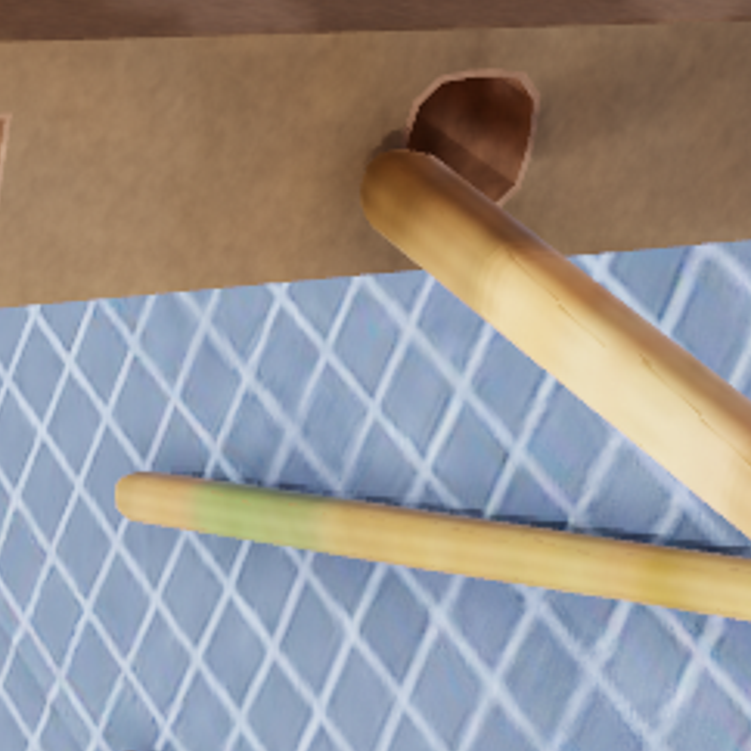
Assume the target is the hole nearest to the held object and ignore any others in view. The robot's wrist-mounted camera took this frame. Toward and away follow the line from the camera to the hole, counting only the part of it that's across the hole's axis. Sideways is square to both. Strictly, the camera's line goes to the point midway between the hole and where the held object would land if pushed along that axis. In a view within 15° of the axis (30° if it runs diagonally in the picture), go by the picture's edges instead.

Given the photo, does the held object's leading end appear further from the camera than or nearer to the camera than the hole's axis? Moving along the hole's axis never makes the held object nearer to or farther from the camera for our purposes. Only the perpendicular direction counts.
Nearer
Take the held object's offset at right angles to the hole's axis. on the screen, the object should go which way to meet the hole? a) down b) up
b
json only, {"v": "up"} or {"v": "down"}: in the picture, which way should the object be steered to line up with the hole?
{"v": "up"}
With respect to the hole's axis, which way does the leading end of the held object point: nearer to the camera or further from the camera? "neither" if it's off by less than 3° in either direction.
neither
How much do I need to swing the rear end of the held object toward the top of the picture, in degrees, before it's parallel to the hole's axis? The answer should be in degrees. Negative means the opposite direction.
1
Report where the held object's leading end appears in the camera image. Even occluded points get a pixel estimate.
(385, 177)
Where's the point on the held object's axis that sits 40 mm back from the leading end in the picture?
(662, 398)
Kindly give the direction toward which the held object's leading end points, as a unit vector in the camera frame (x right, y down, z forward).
[-0.57, -0.40, 0.72]
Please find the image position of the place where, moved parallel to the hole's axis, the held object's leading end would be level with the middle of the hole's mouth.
(379, 172)
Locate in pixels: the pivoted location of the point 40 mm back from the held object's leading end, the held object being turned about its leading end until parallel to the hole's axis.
(671, 393)
